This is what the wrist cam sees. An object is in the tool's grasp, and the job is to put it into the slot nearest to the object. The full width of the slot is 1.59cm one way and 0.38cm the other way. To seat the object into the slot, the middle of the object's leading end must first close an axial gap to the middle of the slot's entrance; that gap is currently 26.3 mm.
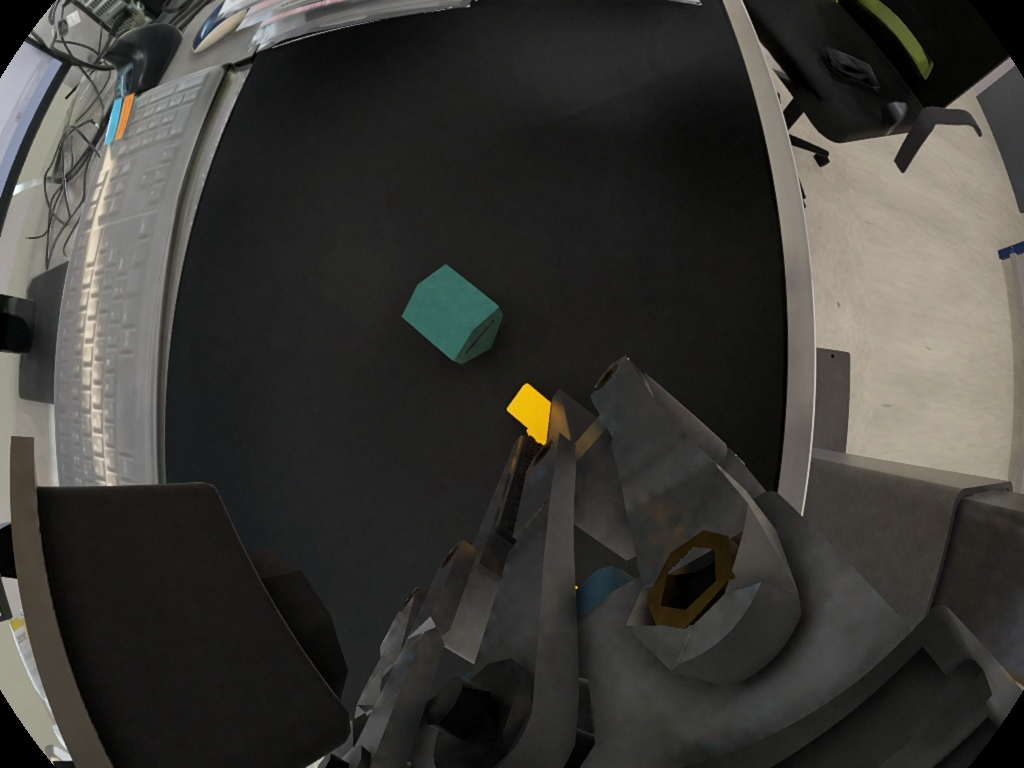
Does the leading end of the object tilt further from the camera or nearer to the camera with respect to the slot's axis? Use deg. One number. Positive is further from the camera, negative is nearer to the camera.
3
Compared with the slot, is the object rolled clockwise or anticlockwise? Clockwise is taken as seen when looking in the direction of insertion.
anticlockwise
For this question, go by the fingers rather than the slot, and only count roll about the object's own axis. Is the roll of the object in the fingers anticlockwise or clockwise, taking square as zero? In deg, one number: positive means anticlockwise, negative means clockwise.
20
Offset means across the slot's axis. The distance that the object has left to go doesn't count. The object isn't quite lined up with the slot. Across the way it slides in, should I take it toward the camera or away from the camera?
toward
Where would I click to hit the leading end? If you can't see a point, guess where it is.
[515, 396]
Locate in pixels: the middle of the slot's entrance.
[479, 336]
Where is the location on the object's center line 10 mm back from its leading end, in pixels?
[534, 412]
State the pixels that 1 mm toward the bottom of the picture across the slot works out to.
2.5
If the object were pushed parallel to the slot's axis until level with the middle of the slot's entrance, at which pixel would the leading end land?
[466, 355]
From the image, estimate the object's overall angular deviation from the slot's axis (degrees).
3°
